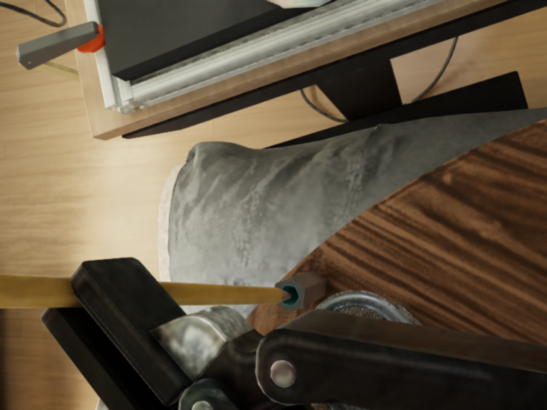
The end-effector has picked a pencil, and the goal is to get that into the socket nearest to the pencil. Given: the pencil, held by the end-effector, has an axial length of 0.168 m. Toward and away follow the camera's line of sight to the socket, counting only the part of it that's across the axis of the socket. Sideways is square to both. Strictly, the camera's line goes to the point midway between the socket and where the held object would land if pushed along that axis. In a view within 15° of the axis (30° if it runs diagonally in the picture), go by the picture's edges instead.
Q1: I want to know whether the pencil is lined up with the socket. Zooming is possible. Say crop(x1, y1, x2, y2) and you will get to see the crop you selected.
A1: crop(250, 250, 350, 350)
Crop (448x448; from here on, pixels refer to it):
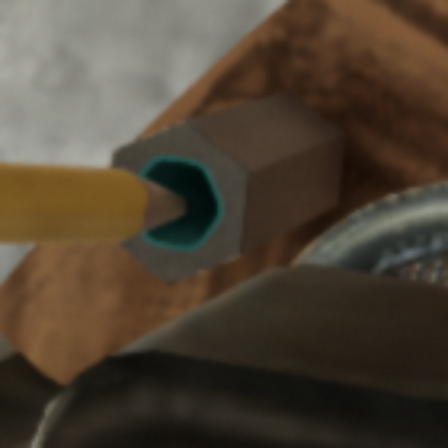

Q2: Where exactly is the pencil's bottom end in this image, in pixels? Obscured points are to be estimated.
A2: (189,206)

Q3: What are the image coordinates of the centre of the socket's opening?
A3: (175,203)

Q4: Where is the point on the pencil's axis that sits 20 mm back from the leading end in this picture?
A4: (103,204)

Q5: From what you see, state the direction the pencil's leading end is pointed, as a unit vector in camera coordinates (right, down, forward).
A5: [0.45, 0.17, 0.88]

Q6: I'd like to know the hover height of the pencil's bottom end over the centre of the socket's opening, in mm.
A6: 3 mm

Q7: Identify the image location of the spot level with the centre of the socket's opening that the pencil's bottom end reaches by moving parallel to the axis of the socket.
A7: (198,202)

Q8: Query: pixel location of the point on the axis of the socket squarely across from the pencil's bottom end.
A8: (166,206)

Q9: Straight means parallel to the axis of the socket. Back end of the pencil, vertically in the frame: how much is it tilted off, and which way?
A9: 9°, up

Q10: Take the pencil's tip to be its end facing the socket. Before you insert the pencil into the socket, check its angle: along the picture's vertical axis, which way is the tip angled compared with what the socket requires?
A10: Down

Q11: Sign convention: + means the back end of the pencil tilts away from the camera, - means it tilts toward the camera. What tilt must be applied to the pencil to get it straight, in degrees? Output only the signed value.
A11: -4

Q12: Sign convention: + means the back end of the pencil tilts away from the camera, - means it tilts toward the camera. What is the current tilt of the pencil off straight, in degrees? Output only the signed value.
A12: +4

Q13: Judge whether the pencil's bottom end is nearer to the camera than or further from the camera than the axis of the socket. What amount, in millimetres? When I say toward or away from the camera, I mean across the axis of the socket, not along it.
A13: Nearer, 2 mm

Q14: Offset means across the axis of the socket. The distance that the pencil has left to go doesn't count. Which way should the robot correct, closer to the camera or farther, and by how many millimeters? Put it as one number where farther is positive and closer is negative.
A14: +2 mm
